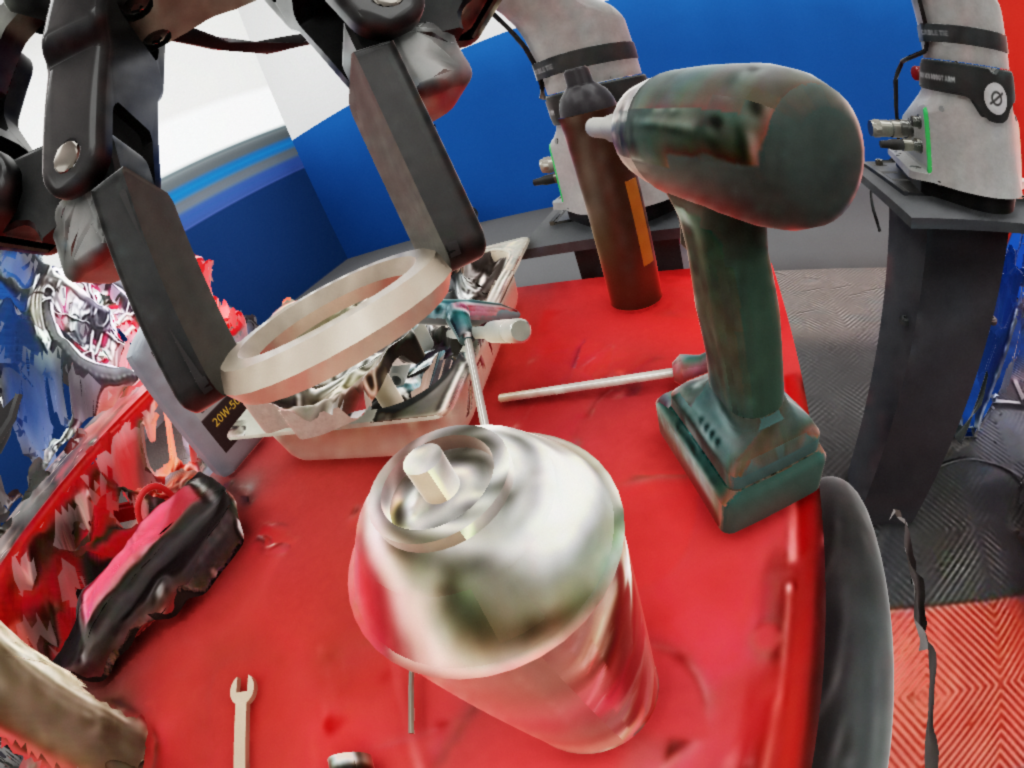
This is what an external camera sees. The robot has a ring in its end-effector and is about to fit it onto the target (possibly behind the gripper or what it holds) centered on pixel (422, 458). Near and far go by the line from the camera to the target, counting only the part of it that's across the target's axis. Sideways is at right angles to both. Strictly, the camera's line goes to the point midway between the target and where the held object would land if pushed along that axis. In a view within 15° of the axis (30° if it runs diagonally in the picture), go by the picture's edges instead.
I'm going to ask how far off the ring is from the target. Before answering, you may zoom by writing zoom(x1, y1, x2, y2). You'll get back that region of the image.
zoom(220, 220, 560, 560)
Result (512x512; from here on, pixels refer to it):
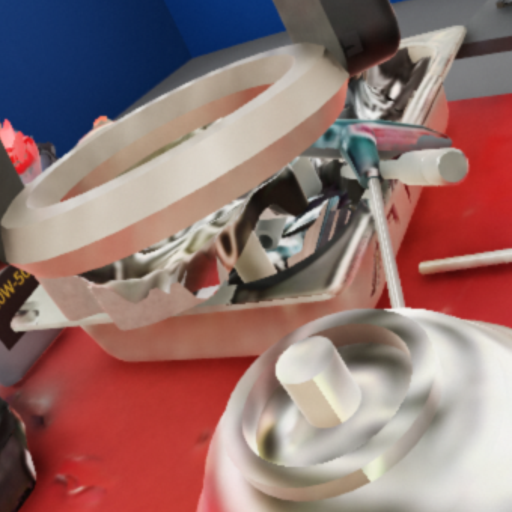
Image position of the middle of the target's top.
(304, 359)
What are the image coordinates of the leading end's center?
(180, 169)
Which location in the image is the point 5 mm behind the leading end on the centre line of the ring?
(158, 127)
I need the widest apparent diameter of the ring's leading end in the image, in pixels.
374 px
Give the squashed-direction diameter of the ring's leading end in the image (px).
91 px
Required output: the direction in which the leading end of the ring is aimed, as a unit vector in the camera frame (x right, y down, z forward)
[0.33, 0.81, 0.48]
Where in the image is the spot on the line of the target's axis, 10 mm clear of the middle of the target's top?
(266, 299)
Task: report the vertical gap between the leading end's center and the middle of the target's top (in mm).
28 mm
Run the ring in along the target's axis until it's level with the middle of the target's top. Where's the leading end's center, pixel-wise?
(291, 352)
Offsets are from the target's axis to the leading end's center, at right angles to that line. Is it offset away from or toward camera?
Away
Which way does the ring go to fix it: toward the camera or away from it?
Toward the camera, 3 mm.
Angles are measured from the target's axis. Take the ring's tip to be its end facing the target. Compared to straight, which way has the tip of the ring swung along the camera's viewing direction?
Toward the camera
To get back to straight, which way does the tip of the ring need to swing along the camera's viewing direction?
Away from the camera
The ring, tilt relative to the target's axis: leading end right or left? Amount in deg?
Left, 1.9°
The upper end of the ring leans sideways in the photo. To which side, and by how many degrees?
Right, 1.9°
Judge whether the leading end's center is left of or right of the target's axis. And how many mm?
Left, 1 mm
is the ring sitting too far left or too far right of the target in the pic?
too far left
